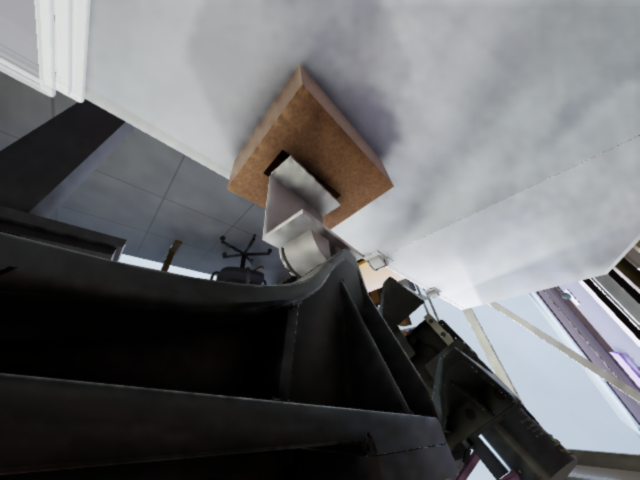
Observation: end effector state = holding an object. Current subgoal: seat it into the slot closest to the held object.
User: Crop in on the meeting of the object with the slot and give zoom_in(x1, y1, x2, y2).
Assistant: zoom_in(190, 130, 360, 300)
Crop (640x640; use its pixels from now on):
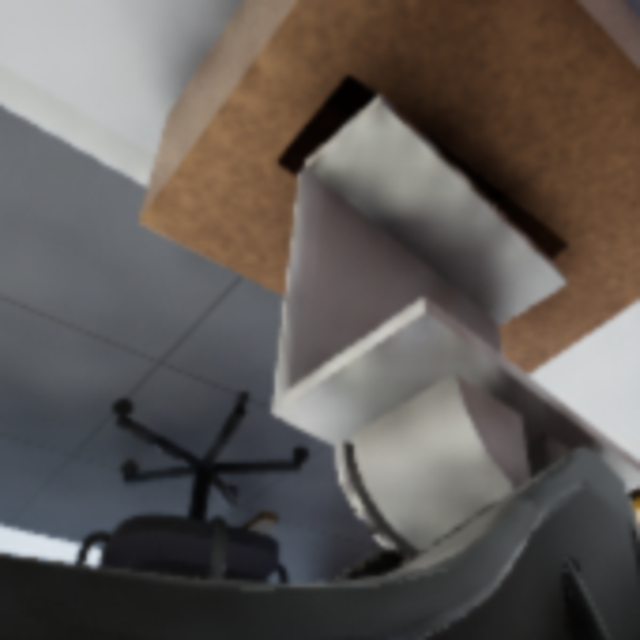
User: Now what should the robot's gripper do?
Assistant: Turn the object 6 degrees anticlockwise, as seen from its tail end. Shift the object 2 mm to the left and 2 mm toward the viewer. Then push it straight in.
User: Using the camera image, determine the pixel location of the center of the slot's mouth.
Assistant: [434, 207]
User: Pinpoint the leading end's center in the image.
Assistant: [445, 225]
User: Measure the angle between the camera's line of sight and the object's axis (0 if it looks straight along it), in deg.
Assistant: 39 degrees
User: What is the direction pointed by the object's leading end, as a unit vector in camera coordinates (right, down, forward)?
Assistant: [-0.09, -0.80, 0.59]
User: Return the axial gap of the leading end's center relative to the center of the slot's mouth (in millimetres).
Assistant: 4 mm
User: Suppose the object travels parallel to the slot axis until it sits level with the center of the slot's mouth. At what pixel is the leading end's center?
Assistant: [444, 214]
